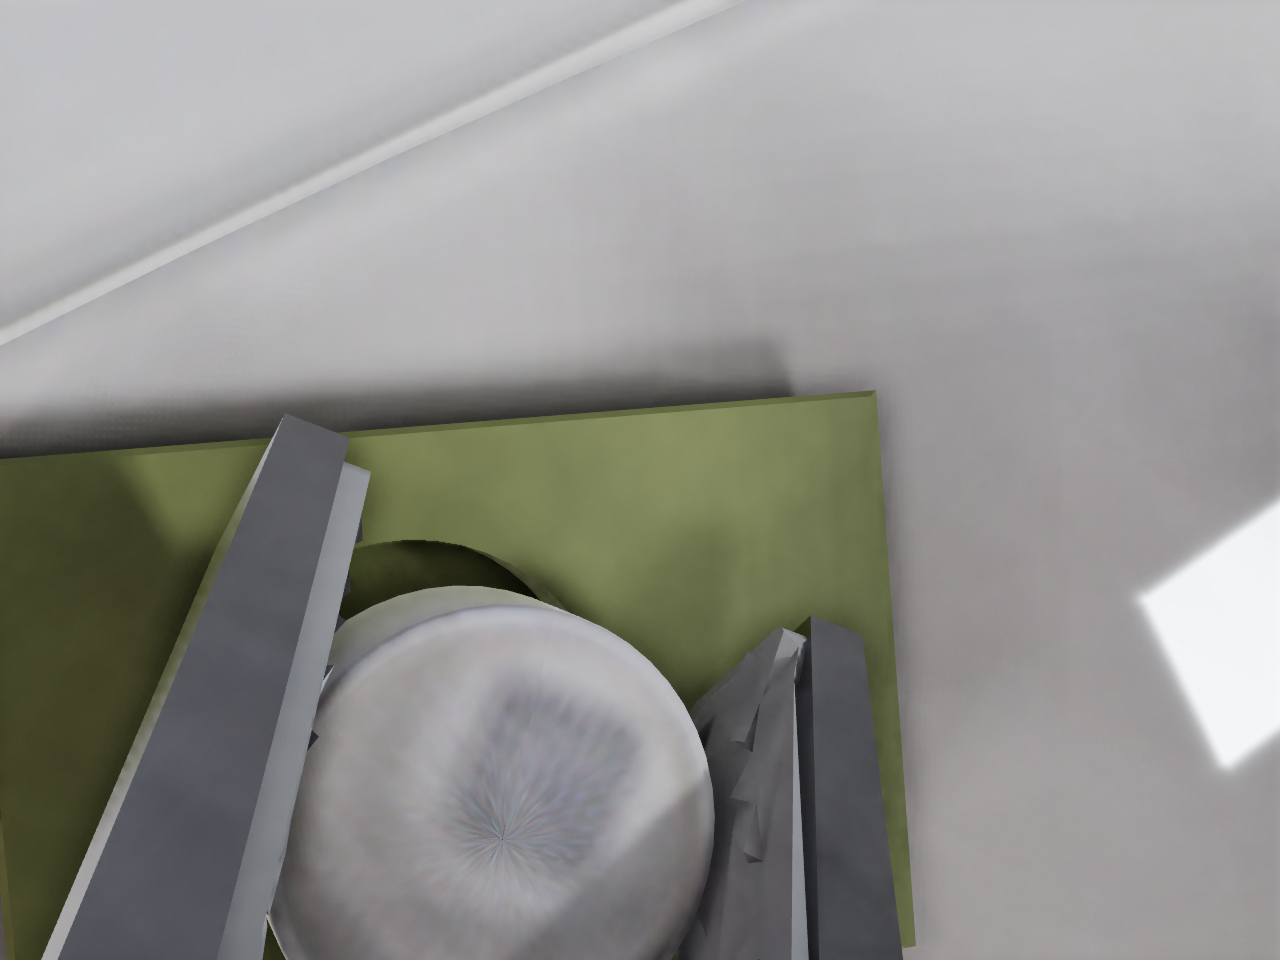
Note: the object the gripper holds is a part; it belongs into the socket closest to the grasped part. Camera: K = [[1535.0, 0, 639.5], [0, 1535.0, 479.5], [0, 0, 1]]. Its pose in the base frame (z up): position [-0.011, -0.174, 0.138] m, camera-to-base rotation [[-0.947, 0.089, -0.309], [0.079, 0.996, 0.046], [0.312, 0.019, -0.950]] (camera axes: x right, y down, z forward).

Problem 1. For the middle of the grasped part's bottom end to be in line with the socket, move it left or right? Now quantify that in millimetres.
1.5 mm left
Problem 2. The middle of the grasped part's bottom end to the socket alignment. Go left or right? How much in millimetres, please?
1.5 mm left
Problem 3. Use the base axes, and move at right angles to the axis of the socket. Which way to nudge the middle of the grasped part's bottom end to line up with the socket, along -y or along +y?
-y
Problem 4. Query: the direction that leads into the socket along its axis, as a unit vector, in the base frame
[0.00, 0.00, -1.00]
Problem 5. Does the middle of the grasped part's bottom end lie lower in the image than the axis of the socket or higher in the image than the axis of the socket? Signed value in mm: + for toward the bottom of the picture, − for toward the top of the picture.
1.5
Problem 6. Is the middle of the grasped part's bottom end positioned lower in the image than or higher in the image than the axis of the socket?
lower
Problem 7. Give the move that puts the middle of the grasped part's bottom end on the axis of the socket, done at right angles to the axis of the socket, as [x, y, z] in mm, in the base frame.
[1.4, -1.6, 0.0]
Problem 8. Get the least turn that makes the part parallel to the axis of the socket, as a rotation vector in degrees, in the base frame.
[0, 1, 0]
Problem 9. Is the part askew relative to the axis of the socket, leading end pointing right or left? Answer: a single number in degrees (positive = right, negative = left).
-1
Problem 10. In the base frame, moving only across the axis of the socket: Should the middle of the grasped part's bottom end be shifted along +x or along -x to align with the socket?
+x
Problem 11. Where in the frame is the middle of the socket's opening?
(411, 749)
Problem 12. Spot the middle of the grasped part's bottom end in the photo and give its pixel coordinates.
(455, 794)
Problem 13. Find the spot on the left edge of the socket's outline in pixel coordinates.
(192, 763)
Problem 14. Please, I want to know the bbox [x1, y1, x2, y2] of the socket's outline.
[192, 539, 612, 958]
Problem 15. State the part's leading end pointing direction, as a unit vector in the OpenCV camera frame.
[-0.33, -0.01, 0.94]
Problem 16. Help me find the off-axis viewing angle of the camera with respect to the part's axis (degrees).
17
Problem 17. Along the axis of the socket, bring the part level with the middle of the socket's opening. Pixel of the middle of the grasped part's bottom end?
(430, 767)
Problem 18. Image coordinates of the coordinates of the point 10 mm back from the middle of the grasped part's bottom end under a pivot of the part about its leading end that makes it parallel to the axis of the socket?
(484, 826)
